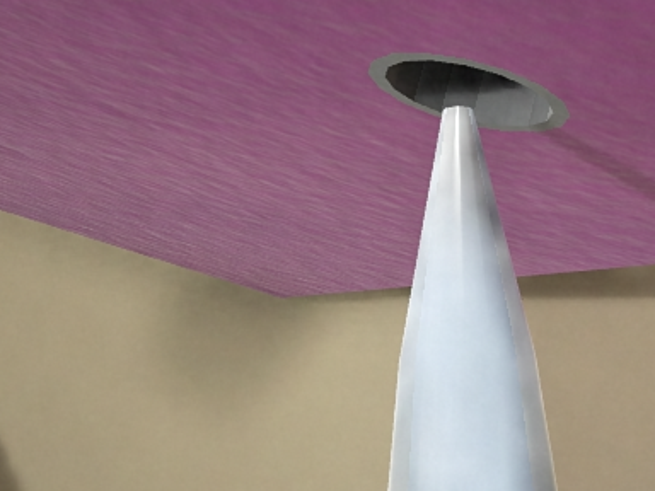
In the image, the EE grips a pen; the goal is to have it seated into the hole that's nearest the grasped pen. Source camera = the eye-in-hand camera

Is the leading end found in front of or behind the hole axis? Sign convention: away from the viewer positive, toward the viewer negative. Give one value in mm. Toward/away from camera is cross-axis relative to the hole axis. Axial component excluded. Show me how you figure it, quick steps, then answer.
Leading end at (457, 110), hole at (468, 94)
Gap along the axis ≈ 1.7 mm
Pushed straight in, it lands at (465, 81)
Its miss has a component of 11.9 px toward the viewer
Scale that way ≈ 5.73 px/mm
Offset = 11.9 / 5.73 = 2.1 mm
So: -2.1
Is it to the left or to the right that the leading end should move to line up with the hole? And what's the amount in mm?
right, 0.4 mm
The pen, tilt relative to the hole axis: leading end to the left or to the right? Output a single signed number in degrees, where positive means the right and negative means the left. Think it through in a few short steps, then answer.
Leading end at (457, 110)
10 mm back along its center line: (465, 298)
If it were straight, that would be at (411, 292)
The difference has a component of 53.4 px to the right
At about 19.64 px/mm, that's 53.4 / 19.64 = 2.7 mm
Its rear end leans asin(2.7 / 10) = 16° that way, so its leading end points to the left
So: -16
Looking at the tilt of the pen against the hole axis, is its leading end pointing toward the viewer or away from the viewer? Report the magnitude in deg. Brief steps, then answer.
If it were straight, the pen would be seen about 73° from end-on
It's seen about 74° from end-on
Its rear end leans 74 - 73 = 1° away from the viewer, so its leading end points toward the viewer
So: toward, 1°
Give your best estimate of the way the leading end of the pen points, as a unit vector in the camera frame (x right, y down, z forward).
[-0.06, -0.95, 0.30]
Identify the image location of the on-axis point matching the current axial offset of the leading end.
(461, 123)
